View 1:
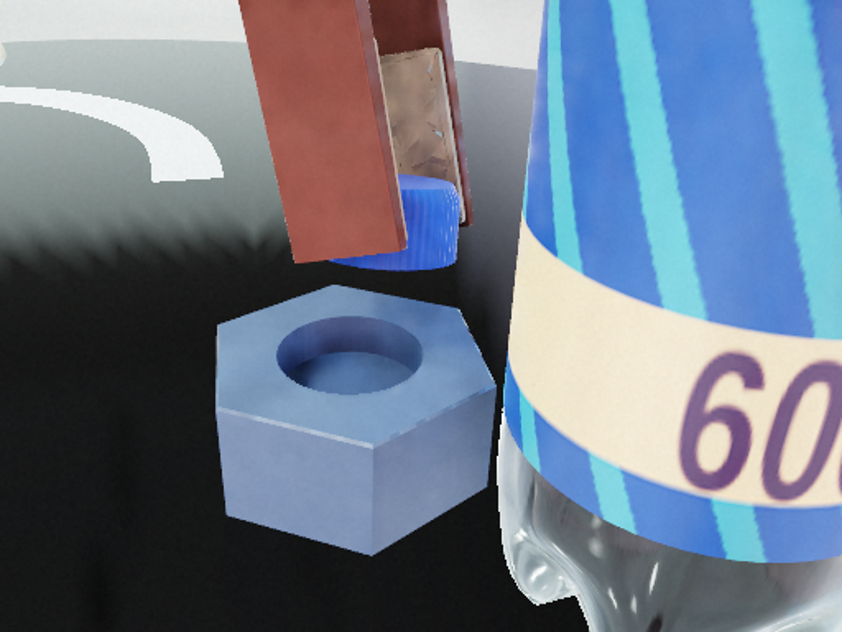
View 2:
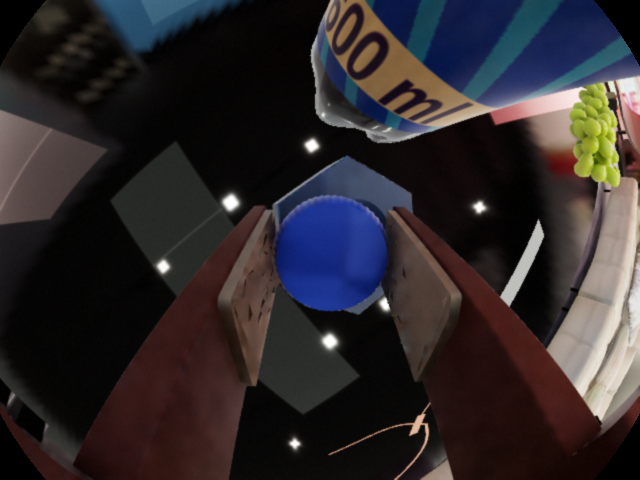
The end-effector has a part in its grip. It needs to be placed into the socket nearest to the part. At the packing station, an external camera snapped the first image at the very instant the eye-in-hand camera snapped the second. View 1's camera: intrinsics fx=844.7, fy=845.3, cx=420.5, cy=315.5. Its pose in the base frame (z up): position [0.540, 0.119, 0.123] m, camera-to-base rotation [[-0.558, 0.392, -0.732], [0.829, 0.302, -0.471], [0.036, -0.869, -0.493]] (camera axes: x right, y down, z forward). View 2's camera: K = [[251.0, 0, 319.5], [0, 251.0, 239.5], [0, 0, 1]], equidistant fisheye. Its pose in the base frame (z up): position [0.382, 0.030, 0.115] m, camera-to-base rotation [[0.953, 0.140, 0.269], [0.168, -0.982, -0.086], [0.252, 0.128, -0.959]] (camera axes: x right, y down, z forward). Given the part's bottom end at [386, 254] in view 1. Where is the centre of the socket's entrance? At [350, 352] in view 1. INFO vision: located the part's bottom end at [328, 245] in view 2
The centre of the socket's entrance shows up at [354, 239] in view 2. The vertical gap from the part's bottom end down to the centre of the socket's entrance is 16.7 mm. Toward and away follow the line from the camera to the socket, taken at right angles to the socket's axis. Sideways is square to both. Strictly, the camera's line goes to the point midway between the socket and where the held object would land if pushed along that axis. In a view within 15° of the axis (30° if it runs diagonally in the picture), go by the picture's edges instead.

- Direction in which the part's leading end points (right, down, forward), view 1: [-0.07, 0.96, 0.27]
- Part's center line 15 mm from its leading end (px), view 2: [332, 259]
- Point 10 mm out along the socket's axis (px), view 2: [365, 242]
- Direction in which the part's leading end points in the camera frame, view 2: [-0.02, -0.20, 0.98]
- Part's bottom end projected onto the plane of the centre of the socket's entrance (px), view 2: [315, 238]
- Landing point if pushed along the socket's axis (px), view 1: [384, 321]

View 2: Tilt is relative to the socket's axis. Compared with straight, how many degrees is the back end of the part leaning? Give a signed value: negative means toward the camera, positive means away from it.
-11°

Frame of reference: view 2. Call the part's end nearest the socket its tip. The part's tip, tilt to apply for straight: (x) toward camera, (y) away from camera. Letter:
x

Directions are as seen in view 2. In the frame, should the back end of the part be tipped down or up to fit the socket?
up

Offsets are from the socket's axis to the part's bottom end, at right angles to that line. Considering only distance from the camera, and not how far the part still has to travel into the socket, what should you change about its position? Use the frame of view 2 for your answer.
Move it farther from the camera

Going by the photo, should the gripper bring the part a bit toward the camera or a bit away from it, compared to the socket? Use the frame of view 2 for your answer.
A bit away from the camera, 14 mm.

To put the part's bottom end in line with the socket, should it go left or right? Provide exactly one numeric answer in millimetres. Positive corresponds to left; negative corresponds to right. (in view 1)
8
